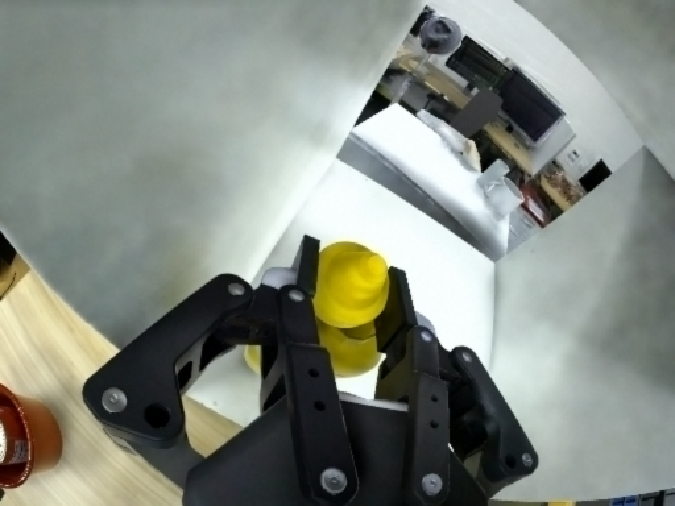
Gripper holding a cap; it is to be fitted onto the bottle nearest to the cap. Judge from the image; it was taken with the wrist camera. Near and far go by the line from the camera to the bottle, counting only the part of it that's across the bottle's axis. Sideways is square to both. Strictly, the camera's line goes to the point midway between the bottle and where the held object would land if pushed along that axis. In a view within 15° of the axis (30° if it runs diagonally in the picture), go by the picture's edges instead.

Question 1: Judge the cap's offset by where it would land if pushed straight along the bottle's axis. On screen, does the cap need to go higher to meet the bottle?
No

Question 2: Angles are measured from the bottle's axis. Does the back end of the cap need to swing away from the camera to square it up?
Yes

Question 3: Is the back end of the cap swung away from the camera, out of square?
No

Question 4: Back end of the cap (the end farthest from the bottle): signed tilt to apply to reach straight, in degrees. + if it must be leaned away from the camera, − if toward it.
8.9°

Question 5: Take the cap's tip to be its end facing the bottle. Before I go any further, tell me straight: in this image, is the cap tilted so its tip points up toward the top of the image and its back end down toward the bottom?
Yes

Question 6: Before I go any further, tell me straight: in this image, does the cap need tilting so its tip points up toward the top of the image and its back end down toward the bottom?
No

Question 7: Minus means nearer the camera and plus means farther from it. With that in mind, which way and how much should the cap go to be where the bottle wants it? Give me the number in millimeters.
+5.7 mm

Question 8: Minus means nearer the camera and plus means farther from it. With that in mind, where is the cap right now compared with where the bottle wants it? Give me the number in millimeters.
-5.7 mm
